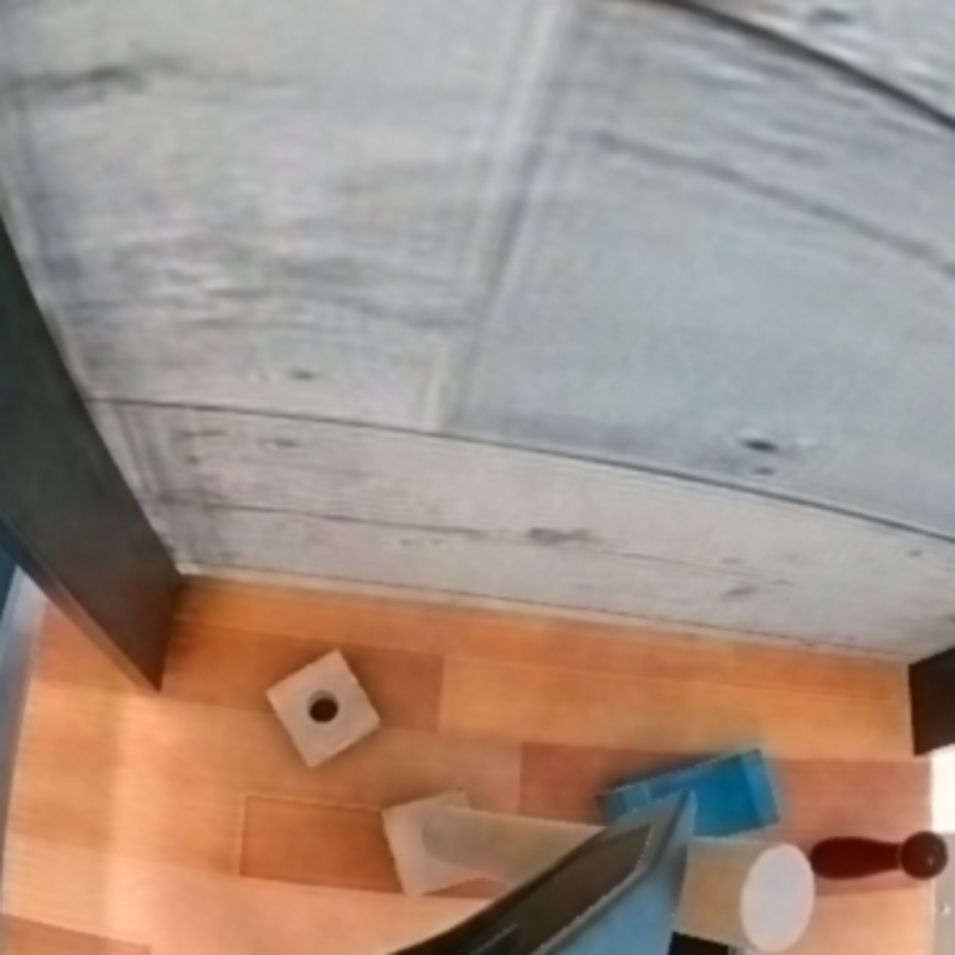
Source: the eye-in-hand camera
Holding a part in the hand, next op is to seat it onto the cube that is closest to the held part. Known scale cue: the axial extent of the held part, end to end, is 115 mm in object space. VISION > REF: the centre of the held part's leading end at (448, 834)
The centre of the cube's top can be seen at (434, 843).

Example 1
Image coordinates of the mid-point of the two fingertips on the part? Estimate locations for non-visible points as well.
(685, 845)
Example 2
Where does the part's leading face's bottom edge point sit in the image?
(446, 863)
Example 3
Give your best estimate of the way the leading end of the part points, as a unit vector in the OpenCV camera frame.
[-0.54, 0.20, 0.82]
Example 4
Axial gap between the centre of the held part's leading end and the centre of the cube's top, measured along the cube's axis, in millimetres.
Hard to tell when looking along the axis: about 21 to 45 mm. A look from the side would settle it.
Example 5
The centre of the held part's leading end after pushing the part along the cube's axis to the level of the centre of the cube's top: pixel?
(435, 835)
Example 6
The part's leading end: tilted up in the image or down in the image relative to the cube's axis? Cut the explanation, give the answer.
up
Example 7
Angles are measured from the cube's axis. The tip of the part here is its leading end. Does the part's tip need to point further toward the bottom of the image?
Yes
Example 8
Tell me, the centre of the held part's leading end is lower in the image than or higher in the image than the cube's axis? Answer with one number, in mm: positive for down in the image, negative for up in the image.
-3
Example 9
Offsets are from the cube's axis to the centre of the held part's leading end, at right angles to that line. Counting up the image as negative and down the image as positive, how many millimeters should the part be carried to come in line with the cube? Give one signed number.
+3 mm
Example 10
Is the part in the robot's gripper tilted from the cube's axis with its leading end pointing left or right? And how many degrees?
left, 17°
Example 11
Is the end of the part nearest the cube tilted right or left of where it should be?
left
